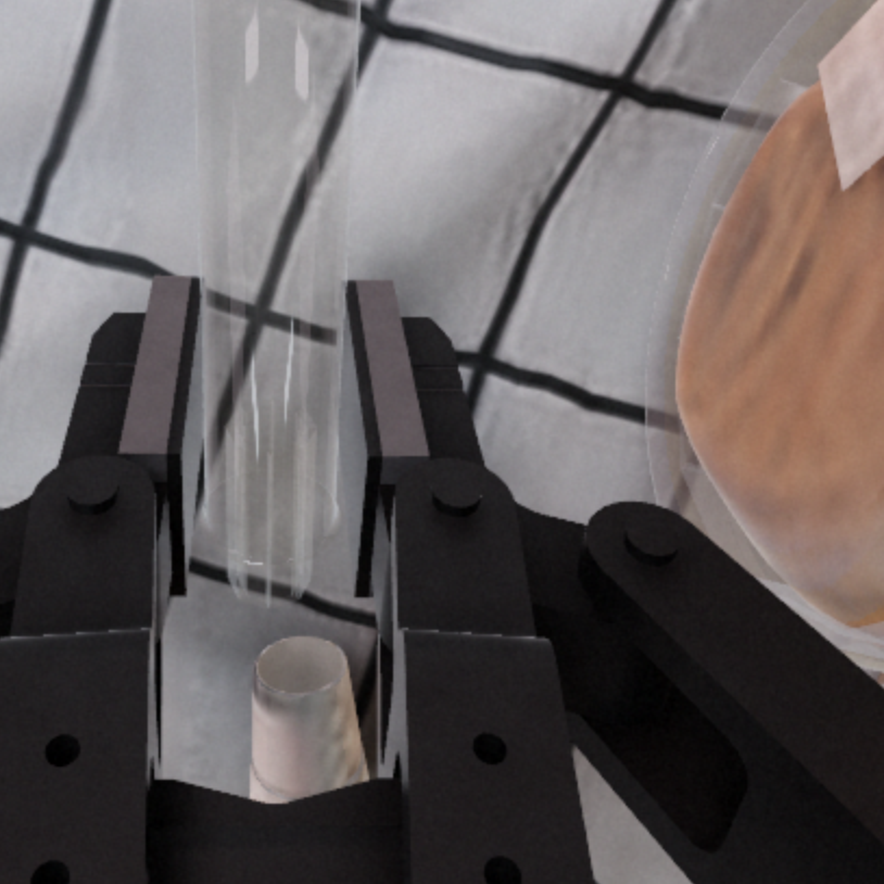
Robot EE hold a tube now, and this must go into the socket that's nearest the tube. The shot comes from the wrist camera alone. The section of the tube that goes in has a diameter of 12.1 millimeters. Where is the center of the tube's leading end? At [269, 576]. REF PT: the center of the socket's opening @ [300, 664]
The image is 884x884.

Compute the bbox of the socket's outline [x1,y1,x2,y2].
[258, 637, 342, 693]

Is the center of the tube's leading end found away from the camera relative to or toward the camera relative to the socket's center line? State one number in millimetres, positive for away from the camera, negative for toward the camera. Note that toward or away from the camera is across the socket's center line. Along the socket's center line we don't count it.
2.9

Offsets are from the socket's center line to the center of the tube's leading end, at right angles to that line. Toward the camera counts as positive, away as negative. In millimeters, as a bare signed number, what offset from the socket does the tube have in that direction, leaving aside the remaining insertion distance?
-2.9

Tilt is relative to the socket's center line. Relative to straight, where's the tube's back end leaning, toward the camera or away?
It's leaning toward the camera.

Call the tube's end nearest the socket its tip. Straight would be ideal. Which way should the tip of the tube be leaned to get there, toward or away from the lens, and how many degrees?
Toward the lens, 13°

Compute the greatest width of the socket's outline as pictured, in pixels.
85 px

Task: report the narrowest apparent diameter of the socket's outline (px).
55 px

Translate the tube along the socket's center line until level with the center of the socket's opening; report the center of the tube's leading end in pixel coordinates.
[276, 654]

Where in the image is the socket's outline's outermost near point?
[303, 693]

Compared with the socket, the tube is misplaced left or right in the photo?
Left

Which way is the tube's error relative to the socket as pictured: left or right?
Left

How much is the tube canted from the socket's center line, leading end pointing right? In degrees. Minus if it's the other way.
-4

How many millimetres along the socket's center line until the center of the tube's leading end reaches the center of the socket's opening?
14.2 mm

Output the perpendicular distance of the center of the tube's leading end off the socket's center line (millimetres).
4.6 mm
